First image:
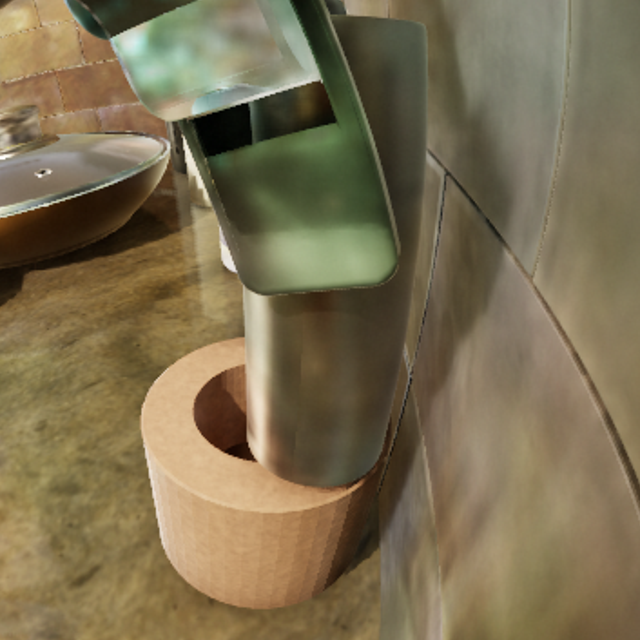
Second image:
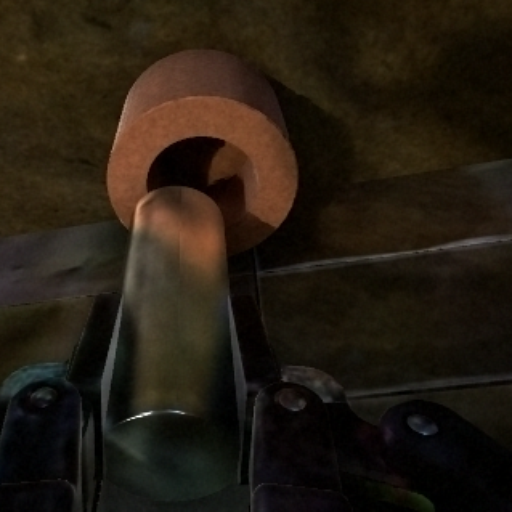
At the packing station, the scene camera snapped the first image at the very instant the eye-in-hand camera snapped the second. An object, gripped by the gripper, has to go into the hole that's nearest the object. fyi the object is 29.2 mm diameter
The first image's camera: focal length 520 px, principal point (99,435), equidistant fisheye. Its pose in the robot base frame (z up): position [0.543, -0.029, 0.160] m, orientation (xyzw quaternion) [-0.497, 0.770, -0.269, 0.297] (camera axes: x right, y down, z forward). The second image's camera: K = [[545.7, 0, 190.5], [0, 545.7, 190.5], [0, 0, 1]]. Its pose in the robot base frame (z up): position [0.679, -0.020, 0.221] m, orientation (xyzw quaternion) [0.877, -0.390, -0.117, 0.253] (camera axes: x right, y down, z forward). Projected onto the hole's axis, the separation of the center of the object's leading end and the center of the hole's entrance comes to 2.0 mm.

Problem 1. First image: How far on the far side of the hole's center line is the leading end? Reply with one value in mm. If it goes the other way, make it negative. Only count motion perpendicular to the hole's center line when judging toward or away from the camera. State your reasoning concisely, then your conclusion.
The first image: leading end at (315,435), hole at (267,407)
The second image: leading end at (177,224), hole at (202,186)
Let g be the gap along the axis, d the offset away from the first image's camera, and s the offset to the right in the first image
s ≈ 11.0 mm
In the first image it looks -5.5 mm out along the axis: 0.75 g + 0.66 d - 0.04 s = -5.5
In the second image it looks -8.1 mm across the axis (right is positive): 0.99 d + 0.14 s = -8.1
Solving: g = 1.8 mm, d = -9.7 mm
So: -9.7
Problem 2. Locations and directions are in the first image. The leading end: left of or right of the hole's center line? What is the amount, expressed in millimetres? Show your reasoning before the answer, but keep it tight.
Leading end at (315,435), hole at (267,407)
Gap along the axis ≈ 2.0 mm
Pushed straight in, it lands at (314,442)
Its miss has a component of 49.9 px right
Scale that way ≈ 4.51 px/mm
Offset = 49.9 / 4.51 = 11.1 mm
So: Right, 11.1 mm
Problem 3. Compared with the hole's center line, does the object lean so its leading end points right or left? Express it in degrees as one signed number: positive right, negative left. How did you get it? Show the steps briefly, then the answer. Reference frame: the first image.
Leading end at (315,435)
50 mm back along its center line: (329,198)
If it were straight, that would be at (332,199)
The difference has a component of 2.5 px left
At about 6.43 px/mm, that's 2.5 / 6.43 = 0.4 mm
Its rear end leans asin(0.4 / 50) = 0° that way
So: 0
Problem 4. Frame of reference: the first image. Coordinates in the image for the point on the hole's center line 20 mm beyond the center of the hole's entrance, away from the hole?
(268,332)
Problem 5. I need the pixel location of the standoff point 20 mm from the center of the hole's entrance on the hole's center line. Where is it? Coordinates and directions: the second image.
(203,225)
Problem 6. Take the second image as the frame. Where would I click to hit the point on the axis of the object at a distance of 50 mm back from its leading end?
(172,348)
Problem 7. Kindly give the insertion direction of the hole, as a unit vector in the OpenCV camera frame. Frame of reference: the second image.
[0.01, -0.54, 0.84]
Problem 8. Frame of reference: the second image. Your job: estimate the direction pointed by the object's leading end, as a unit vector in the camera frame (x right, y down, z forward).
[0.00, -0.53, 0.85]
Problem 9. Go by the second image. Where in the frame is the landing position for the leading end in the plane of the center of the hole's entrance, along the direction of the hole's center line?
(177,220)
